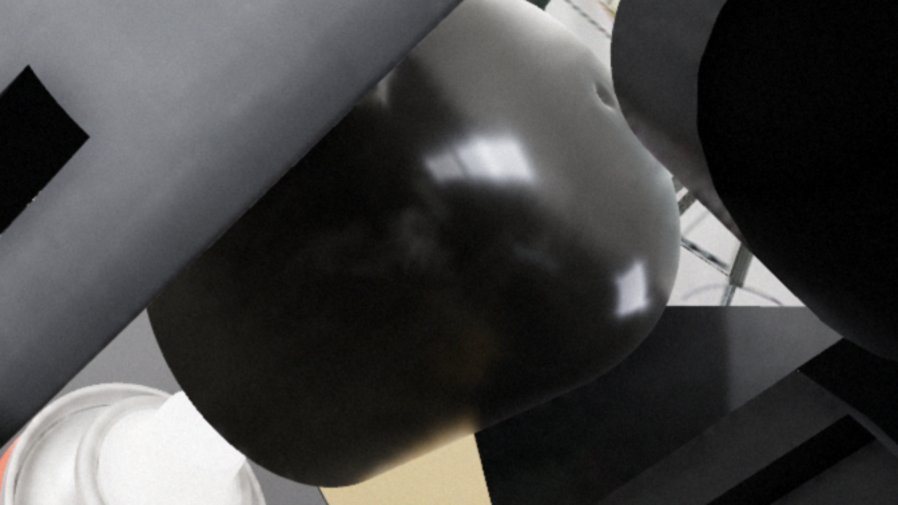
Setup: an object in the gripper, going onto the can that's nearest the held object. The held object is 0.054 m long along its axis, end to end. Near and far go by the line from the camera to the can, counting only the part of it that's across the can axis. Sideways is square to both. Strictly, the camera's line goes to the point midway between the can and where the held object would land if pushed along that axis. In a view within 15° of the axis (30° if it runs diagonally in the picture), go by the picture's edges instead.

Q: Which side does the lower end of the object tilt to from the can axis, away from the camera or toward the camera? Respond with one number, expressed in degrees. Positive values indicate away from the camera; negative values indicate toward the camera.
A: 7
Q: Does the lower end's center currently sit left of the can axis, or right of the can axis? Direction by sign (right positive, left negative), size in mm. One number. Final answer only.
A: -1.5
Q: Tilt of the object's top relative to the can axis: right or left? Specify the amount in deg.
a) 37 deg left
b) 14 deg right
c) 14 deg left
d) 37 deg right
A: b
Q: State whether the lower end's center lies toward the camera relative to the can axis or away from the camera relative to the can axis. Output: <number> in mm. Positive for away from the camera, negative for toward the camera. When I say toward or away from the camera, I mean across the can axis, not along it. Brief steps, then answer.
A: Lower end at [294, 302], can at [207, 428]
Gap along the axis ≈ 30.2 mm
Pushed straight on, it lands at [200, 421]
Its miss has a component of 1.1 px away from the camera
Scale that way ≈ 4.6 px/mm
Offset = 1.1 / 4.6 = 0.2 mm
Answer: 0.2
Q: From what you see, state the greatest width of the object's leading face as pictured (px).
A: 365 px
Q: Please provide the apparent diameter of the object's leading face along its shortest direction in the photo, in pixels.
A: 242 px
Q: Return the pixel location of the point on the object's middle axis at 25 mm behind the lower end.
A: [416, 221]
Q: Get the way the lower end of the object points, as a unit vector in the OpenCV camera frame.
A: [-0.63, 0.53, 0.57]
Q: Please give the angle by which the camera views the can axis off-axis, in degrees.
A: 44 deg
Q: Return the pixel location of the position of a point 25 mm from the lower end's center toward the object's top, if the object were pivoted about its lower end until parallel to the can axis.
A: [389, 180]
